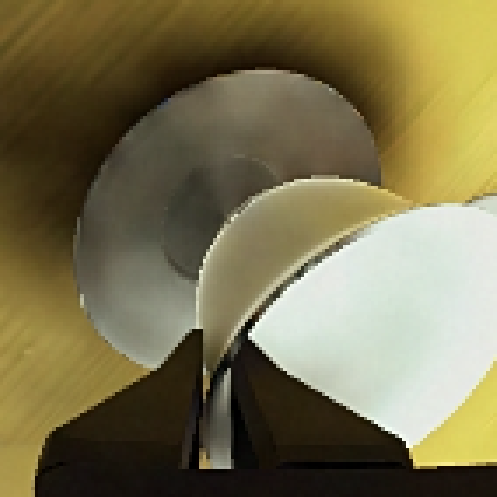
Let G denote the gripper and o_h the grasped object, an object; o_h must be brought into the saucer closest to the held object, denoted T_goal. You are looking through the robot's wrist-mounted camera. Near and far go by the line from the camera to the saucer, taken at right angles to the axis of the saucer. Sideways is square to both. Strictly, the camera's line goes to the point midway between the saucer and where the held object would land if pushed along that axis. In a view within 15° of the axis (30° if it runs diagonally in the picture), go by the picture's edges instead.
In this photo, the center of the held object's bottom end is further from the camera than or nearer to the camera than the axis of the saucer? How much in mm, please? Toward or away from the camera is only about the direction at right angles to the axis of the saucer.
6.8 mm further

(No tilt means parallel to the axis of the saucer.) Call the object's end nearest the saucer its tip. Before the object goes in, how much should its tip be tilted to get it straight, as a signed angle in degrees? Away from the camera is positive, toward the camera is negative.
+5°

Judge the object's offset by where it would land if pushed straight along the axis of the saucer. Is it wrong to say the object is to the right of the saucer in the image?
No

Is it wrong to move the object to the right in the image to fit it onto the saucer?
Yes

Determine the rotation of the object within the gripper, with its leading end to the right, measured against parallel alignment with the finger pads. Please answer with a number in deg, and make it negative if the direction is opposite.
-25
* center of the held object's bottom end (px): (272, 241)
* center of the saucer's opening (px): (241, 234)
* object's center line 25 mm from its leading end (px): (318, 297)
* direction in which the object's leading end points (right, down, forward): [-0.50, -0.48, 0.72]
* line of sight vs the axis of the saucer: 40 deg
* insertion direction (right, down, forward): [-0.50, -0.39, 0.77]
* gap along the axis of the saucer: 2.8 mm
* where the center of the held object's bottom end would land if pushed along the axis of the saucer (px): (267, 237)
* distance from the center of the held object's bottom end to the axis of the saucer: 8.1 mm
